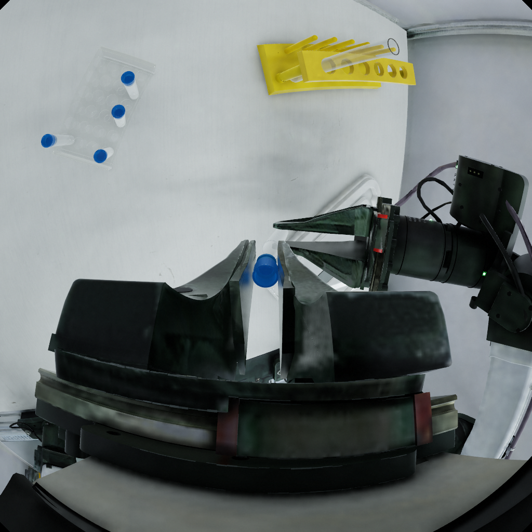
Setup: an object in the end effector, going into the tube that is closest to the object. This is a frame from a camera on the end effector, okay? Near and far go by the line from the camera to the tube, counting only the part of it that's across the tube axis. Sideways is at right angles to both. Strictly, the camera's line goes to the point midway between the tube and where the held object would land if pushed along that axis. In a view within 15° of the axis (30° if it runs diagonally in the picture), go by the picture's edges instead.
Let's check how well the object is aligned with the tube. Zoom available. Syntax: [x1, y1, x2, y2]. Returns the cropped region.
[230, 220, 330, 320]
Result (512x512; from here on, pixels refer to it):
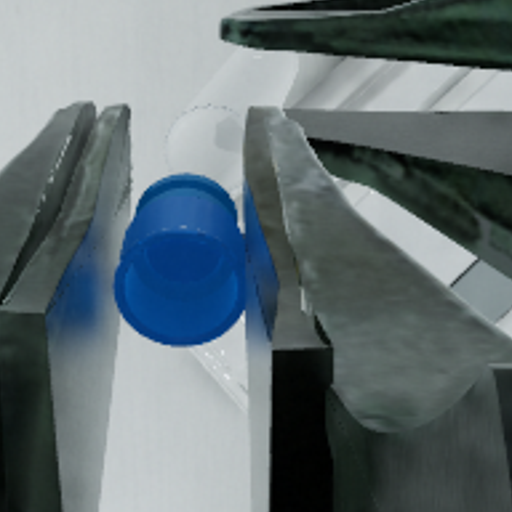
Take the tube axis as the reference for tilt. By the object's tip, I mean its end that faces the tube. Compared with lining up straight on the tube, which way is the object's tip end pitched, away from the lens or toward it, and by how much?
Toward the lens, 5°
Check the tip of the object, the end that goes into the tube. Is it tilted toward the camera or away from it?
Toward the camera
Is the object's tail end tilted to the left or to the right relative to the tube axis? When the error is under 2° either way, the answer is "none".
Right
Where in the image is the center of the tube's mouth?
(210, 151)
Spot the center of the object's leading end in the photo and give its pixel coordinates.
(186, 214)
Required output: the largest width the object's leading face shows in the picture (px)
103
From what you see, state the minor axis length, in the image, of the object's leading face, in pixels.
92
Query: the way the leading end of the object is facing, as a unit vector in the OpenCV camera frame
[0.04, -0.45, 0.89]
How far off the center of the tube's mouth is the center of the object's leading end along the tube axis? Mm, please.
29.0 mm
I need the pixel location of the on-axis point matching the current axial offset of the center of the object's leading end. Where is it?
(172, 212)
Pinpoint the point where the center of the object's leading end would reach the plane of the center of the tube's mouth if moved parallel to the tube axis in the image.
(223, 152)
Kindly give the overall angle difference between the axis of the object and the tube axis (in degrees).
12
